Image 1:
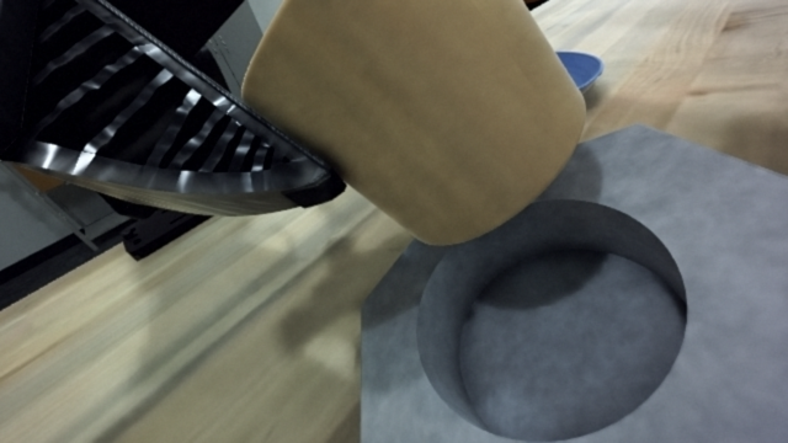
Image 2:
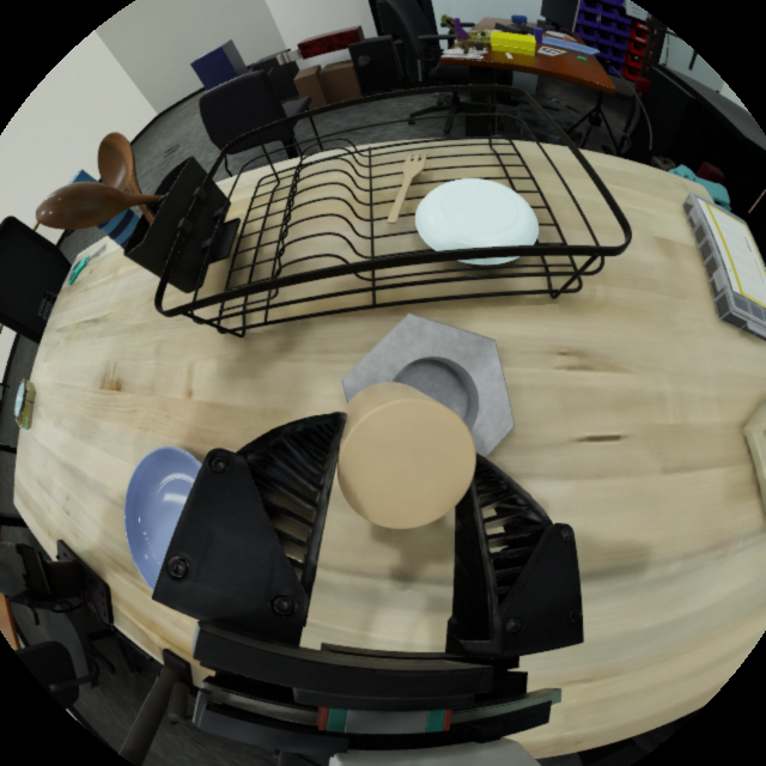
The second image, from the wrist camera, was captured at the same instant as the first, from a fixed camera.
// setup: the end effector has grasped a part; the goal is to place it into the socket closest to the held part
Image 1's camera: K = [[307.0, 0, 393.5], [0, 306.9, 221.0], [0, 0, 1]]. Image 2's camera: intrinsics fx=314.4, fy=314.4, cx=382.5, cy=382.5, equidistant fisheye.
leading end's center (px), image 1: (480, 163)
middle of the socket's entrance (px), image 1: (516, 293)
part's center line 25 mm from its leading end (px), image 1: (422, 101)
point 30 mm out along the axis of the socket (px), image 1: (451, 217)
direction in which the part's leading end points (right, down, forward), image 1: [0.72, 0.56, 0.41]
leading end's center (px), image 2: (388, 432)
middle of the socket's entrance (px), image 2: (434, 405)
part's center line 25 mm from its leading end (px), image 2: (396, 445)
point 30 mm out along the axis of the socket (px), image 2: (446, 409)
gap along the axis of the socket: 18.5 mm
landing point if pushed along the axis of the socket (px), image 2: (386, 427)
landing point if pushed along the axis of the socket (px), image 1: (508, 204)
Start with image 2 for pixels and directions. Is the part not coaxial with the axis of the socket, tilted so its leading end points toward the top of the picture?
yes
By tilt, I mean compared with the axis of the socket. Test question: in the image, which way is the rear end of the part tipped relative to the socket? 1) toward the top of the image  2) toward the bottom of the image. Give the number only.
2
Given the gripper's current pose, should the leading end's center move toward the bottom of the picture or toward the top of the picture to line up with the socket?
up
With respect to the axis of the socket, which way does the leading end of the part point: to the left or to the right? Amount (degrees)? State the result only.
4.1° left
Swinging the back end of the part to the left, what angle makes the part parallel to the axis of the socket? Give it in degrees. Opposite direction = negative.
4.1
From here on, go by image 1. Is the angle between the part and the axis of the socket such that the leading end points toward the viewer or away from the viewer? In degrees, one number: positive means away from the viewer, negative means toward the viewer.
-1.2
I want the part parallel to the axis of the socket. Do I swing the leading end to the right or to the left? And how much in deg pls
6.8° left
